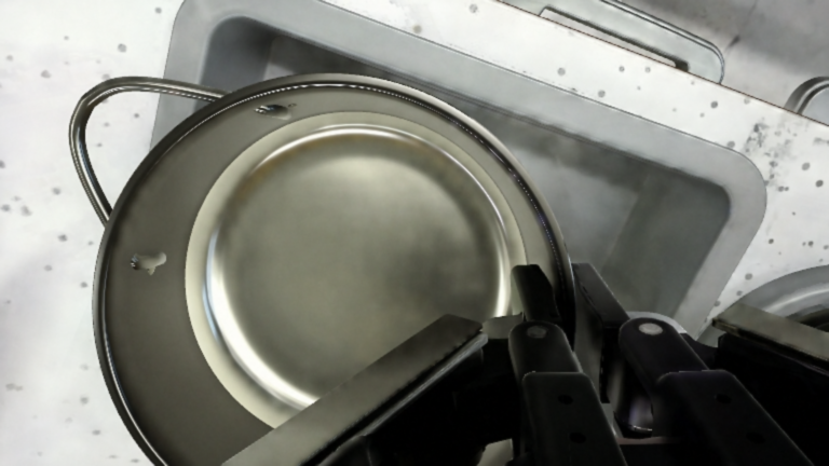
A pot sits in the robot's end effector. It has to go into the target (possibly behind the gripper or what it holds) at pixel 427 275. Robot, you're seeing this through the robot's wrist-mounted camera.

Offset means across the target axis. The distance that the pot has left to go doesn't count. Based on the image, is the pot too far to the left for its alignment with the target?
Yes

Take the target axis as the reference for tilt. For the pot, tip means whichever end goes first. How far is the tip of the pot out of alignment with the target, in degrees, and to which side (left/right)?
3 degrees, right

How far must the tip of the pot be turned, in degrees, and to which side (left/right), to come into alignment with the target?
3 degrees, left

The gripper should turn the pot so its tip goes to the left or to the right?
So the tip goes to the left.

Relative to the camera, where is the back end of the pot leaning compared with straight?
Toward the camera

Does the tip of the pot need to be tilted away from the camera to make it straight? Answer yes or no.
no

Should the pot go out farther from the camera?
Yes

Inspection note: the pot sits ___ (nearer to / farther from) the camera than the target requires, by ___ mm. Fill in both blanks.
Nearer to, 16 mm

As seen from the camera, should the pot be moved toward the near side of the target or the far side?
far
